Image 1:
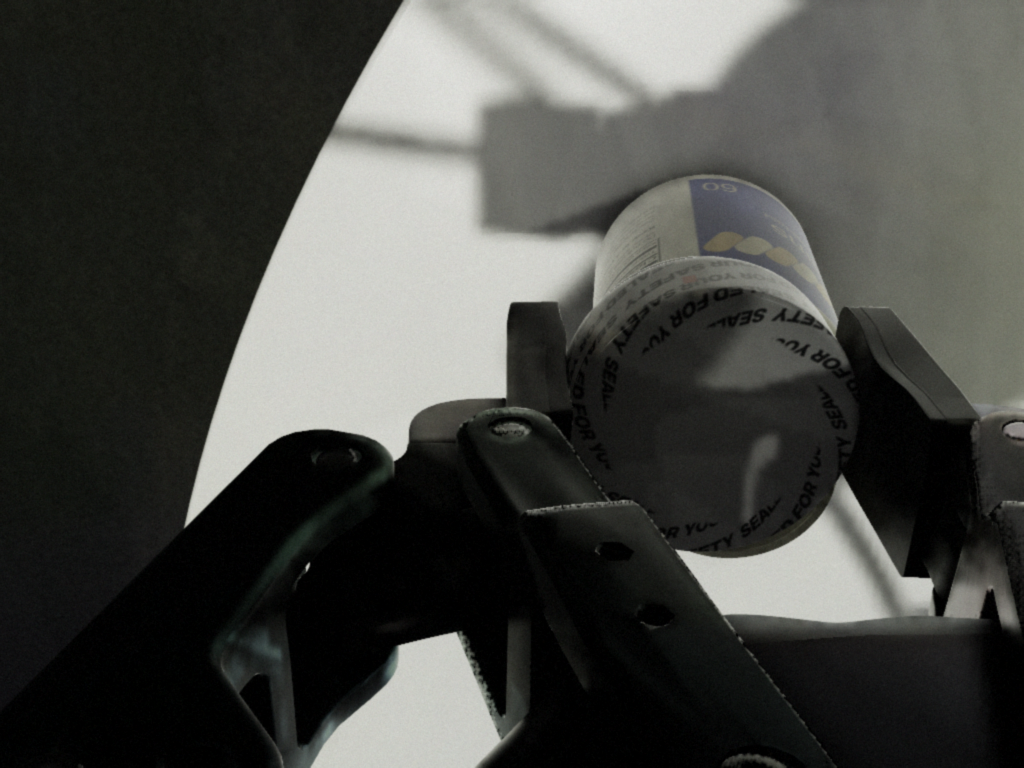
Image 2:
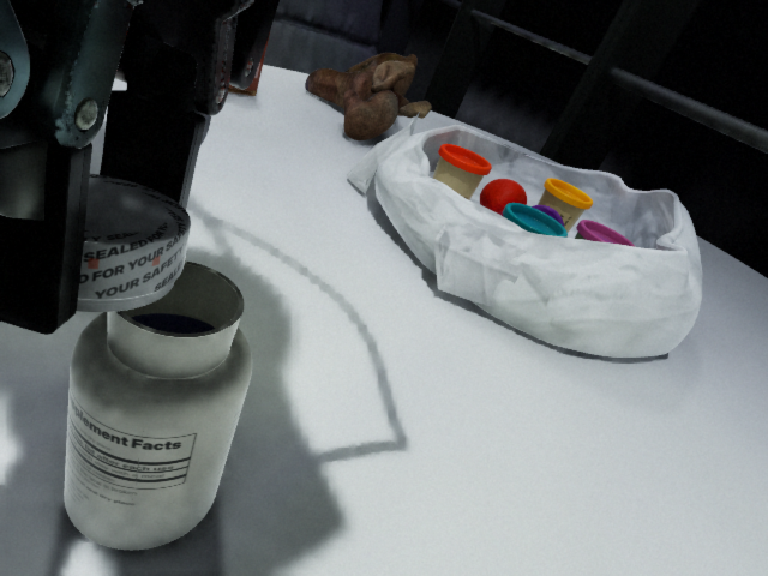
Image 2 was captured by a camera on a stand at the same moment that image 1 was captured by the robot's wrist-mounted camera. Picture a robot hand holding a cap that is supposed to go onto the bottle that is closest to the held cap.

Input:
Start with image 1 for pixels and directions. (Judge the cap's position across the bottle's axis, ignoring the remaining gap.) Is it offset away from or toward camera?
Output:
Toward
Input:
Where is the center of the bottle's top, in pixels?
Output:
(731, 472)
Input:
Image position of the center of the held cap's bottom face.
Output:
(692, 374)
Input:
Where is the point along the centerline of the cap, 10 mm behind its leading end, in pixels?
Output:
(704, 404)
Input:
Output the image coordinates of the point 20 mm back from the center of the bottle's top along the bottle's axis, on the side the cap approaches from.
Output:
(742, 546)
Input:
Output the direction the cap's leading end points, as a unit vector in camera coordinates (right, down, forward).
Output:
[-0.02, -0.42, 0.91]
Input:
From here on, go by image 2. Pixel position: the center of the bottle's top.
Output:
(179, 294)
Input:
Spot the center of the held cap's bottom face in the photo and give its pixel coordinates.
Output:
(91, 270)
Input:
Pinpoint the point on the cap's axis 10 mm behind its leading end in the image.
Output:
(94, 232)
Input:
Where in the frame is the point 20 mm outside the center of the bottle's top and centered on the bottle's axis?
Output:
(192, 227)
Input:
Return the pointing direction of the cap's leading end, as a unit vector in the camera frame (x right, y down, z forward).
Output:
[-0.32, 0.86, 0.41]
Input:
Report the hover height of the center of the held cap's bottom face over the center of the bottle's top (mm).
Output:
4 mm
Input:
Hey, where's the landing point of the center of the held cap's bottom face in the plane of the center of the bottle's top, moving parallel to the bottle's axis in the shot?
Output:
(90, 283)
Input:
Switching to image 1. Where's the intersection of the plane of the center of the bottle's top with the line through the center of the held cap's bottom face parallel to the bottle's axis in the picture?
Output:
(691, 363)
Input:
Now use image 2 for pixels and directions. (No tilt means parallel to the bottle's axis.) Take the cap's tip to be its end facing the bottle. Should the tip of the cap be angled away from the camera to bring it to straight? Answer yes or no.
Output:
yes
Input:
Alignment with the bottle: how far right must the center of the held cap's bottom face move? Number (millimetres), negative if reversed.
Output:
20
